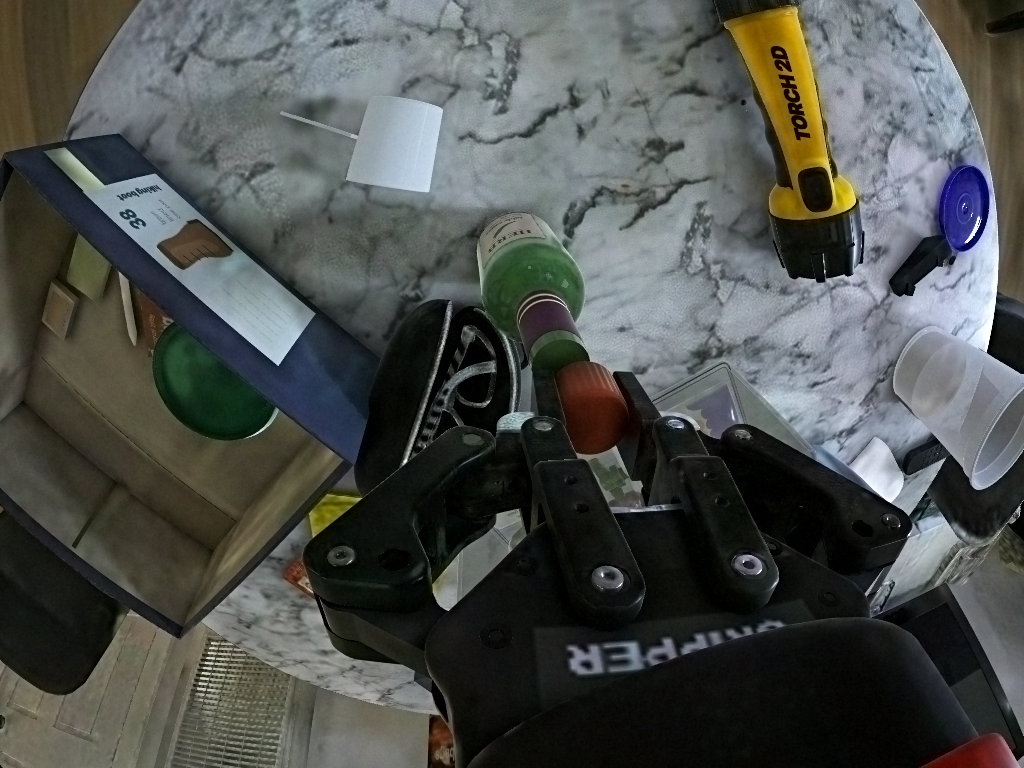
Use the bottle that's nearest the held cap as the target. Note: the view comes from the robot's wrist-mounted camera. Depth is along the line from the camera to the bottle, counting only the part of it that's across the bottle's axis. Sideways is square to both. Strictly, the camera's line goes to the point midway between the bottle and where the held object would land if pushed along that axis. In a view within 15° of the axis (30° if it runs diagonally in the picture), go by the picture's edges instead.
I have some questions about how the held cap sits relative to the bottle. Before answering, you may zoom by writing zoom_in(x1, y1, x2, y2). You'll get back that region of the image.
zoom_in(500, 330, 640, 470)
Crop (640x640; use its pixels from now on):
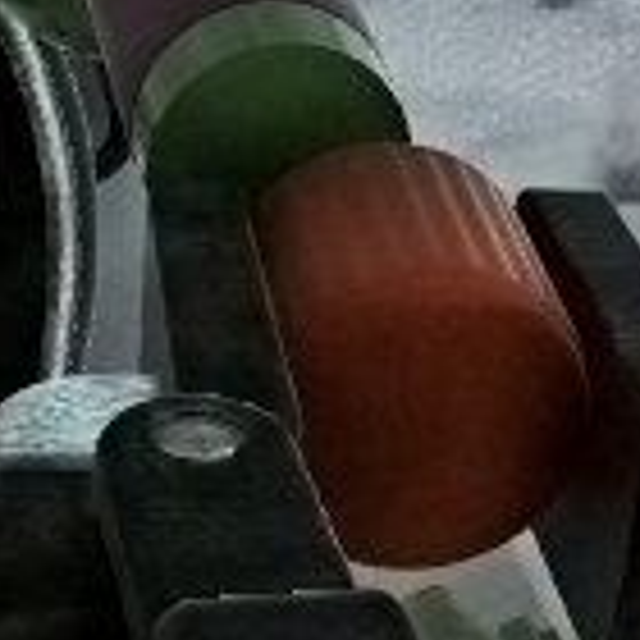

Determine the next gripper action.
Swing the held cap's back end 5° away from the camera, pivoting on its leading end. Move the held cap 3.5 mm left and 9.4 mm towards the camera. Then guide it straight on.
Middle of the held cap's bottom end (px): (375, 286)
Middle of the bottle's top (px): (279, 166)
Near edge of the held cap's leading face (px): (325, 151)
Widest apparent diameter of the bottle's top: 273 px
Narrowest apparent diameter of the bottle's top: 235 px
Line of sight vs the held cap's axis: 28°
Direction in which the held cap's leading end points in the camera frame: [-0.03, -0.43, 0.90]

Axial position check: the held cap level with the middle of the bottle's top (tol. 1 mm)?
No
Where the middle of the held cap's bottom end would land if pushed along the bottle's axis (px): (360, 248)
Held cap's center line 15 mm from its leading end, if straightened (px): (419, 396)
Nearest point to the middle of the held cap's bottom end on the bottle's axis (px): (293, 203)
